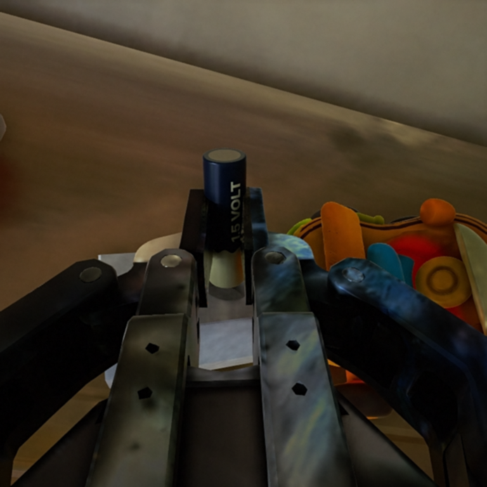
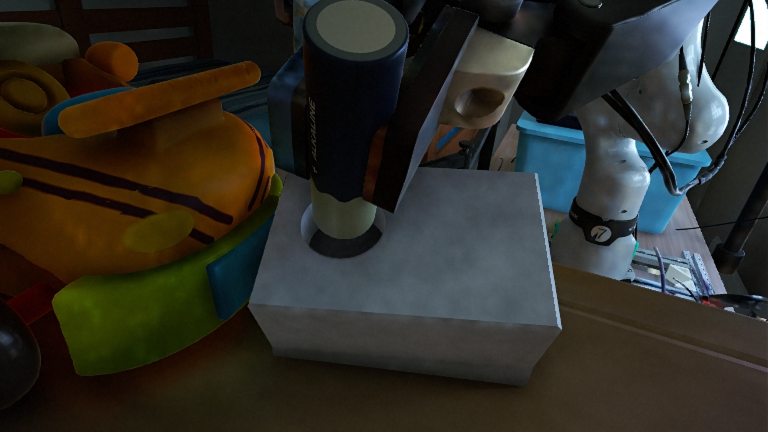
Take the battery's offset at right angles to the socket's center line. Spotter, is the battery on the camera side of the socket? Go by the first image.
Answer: Yes

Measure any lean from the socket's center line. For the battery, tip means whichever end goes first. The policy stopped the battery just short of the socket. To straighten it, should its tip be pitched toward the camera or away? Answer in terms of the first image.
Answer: Its tip should be pitched away from the camera.

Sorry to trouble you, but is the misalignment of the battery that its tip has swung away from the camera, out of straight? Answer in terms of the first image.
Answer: No

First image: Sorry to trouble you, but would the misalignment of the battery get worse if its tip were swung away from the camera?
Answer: No

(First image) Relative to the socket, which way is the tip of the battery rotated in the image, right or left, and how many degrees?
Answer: Right, 10 degrees

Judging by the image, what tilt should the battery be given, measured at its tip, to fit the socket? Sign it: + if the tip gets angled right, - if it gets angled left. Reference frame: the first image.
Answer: -10°
